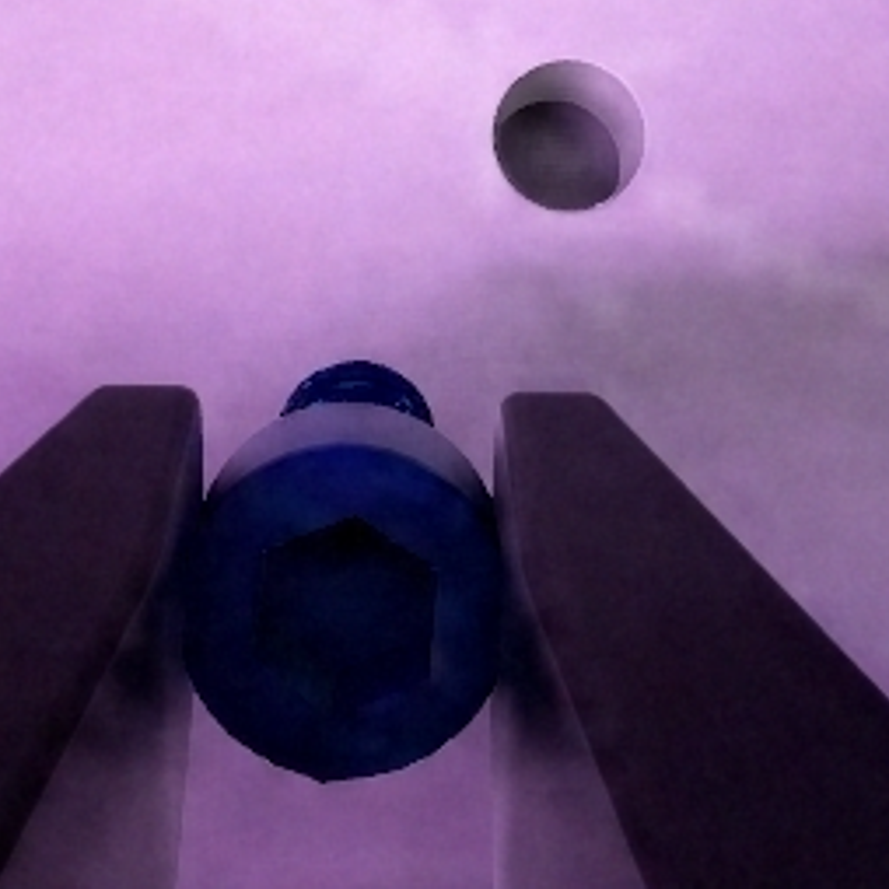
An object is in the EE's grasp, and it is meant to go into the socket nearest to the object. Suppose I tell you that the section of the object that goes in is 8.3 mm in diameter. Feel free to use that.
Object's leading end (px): [356, 437]
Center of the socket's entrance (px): [569, 134]
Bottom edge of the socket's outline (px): [569, 209]
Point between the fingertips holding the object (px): [326, 497]
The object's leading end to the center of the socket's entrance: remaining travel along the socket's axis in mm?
Can't tell exactly when looking along the axis: about 10 to 23 mm. A look from the side would settle it.
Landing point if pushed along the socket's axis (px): [362, 437]
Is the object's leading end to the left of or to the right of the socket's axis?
Left
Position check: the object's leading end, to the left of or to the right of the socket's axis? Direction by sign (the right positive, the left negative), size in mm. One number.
-12
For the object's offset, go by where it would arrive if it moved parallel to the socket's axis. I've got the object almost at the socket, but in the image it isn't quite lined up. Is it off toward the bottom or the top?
bottom
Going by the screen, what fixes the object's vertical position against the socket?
Bring it higher
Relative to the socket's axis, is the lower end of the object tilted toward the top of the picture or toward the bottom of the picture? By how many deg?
Up, 13°
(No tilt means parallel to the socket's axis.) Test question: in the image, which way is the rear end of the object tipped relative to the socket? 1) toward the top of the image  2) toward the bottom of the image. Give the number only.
2
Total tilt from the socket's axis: 13°
